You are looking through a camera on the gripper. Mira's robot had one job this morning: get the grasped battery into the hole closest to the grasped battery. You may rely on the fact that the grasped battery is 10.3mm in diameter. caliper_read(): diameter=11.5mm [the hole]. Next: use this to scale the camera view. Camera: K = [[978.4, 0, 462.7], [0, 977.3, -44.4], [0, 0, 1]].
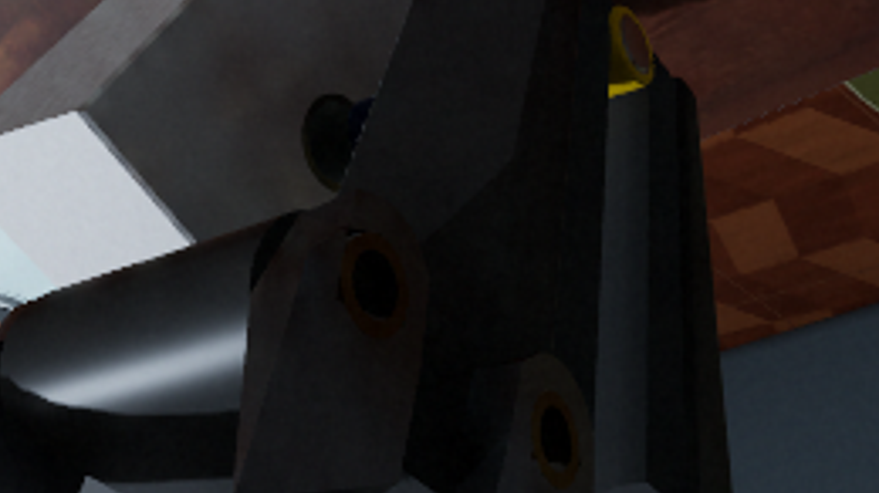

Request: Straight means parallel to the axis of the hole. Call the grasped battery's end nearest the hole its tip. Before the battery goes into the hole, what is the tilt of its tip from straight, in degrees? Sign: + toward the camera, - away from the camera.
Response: +3.7°
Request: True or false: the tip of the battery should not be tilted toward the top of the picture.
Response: False
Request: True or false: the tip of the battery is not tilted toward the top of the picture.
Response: True
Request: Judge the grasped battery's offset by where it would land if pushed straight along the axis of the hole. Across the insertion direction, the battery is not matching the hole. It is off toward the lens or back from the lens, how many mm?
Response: Back from the lens, 2.3 mm.
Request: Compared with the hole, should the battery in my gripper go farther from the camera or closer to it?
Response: It should go closer to the camera.
